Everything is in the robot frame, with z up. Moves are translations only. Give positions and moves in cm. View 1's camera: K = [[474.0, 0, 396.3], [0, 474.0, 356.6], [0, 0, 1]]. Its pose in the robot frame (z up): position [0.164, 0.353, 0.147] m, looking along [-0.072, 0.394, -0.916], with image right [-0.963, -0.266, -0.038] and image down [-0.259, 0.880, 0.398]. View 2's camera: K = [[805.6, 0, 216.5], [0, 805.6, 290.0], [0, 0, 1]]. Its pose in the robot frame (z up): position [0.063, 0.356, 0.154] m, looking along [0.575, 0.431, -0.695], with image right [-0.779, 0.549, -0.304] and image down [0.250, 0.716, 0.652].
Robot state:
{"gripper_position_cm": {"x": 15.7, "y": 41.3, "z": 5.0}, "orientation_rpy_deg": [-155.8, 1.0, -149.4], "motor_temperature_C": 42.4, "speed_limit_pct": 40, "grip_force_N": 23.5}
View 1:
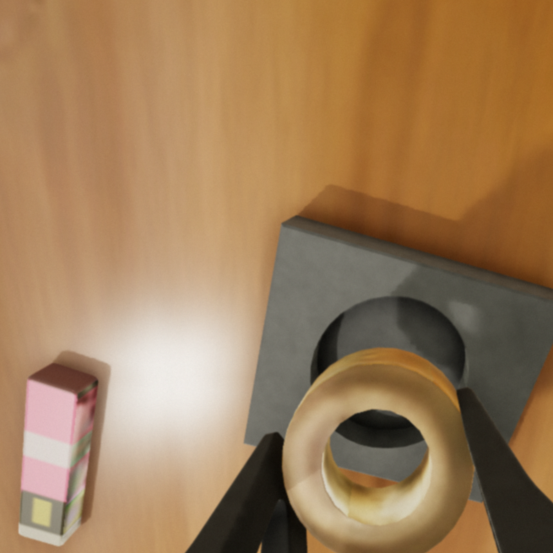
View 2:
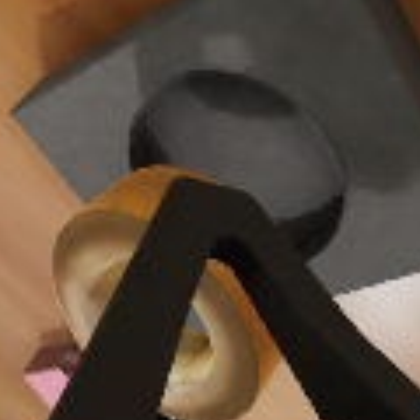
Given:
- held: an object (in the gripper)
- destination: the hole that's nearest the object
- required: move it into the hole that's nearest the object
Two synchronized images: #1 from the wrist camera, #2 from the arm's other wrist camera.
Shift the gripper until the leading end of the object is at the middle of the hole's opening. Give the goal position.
{"x": 15.7, "y": 41.0, "z": 2.1}
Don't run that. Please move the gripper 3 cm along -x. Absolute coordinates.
{"x": 12.7, "y": 41.3, "z": 5.0}
